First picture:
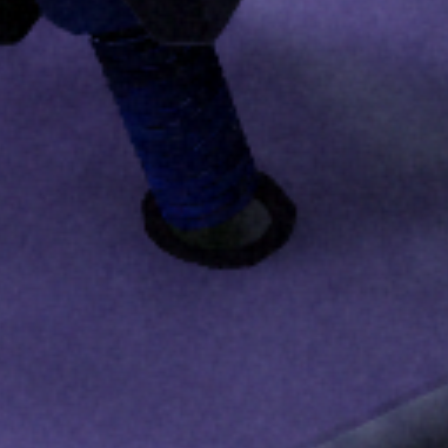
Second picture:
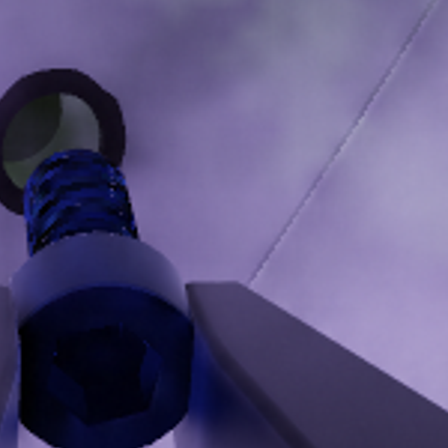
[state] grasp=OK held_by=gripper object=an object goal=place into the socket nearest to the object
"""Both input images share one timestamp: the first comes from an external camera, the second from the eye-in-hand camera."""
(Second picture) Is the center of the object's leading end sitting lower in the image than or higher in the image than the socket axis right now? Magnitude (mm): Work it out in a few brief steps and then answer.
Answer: Leading end at (75, 194), socket at (53, 146)
Gap along the axis ≈ 4.3 mm
Pushed straight in, it lands at (56, 177)
Its miss has a component of 31.8 px down in the image
Scale that way ≈ 11.73 px/mm
Offset = 31.8 / 11.73 = 2.7 mm
=> lower, 2.7 mm
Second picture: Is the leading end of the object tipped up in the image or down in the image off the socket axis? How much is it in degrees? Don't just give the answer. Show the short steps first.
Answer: Leading end at (75, 194)
20 mm back along its center line: (94, 314)
If it were straight, that would be at (179, 285)
The difference has a component of 25.1 px down in the image
At about 13.6 px/mm, that's 25.1 / 13.6 = 1.8 mm
Its rear end leans asin(1.8 / 20) = 5° that way, so its leading end points up in the image
=> up, 5°
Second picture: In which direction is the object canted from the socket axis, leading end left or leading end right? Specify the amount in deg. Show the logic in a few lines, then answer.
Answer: Leading end at (75, 194)
20 mm back along its center line: (94, 314)
If it were straight, that would be at (179, 285)
The difference has a component of 78.3 px left
At about 13.57 px/mm, that's 78.3 / 13.57 = 5.8 mm
Its rear end leans asin(5.8 / 20) = 17° that way, so its leading end points right
=> right, 17°
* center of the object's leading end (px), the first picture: (209, 194)
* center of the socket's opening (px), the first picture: (218, 213)
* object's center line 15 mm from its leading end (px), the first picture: (151, 41)
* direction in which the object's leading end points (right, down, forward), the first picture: [0.30, 0.73, 0.61]
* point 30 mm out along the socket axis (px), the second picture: (213, 278)
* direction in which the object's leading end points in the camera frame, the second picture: [0.04, -0.36, 0.93]
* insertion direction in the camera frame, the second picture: [-0.25, -0.27, 0.93]
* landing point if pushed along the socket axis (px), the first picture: (208, 234)
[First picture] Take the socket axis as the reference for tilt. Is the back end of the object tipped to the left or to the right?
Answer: left
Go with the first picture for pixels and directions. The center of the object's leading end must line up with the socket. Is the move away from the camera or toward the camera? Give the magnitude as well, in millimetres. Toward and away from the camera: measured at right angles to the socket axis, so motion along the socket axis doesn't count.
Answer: away, 2.6 mm
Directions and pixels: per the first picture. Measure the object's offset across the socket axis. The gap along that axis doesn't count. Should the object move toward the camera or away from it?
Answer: away
